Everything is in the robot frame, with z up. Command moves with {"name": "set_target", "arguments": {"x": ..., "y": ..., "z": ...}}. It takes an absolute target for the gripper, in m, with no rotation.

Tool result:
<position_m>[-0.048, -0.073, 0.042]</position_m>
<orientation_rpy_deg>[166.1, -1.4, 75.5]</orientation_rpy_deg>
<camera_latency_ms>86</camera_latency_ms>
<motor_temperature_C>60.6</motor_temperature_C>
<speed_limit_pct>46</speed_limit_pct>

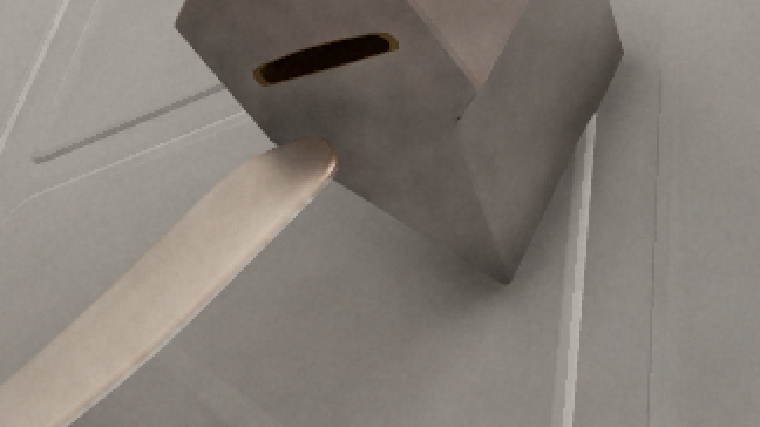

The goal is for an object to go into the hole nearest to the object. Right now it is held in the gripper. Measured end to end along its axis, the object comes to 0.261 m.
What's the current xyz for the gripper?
[-0.048, -0.073, 0.042]
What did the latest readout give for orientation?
[166.1, -1.4, 75.5]
